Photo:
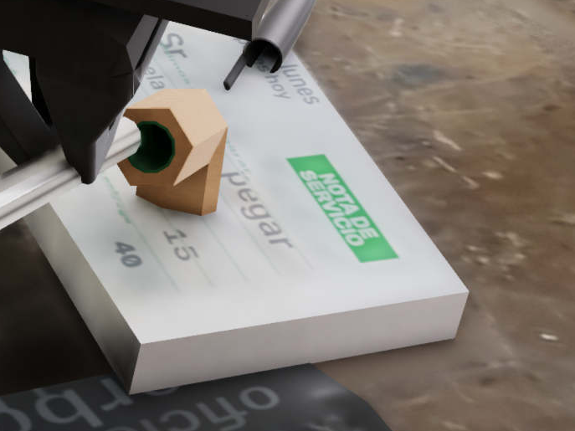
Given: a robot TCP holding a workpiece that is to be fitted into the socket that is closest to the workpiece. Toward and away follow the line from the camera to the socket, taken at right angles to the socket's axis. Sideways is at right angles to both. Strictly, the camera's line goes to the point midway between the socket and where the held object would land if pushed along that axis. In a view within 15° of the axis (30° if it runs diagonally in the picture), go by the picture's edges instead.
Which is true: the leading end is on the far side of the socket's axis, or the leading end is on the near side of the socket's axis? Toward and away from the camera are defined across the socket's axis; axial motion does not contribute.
Far side
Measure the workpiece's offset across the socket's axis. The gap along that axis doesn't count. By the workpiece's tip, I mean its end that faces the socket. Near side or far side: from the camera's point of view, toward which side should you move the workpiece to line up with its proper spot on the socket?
Near side
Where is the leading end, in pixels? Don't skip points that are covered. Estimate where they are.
(120, 137)
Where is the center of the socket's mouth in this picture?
(149, 147)
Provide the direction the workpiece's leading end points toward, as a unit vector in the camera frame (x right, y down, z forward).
[0.20, -0.17, 0.96]
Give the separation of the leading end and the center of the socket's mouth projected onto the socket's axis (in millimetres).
7.8
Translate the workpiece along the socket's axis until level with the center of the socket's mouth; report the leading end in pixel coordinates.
(129, 132)
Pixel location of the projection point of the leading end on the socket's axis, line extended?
(141, 151)
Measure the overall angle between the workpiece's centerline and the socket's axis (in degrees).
0
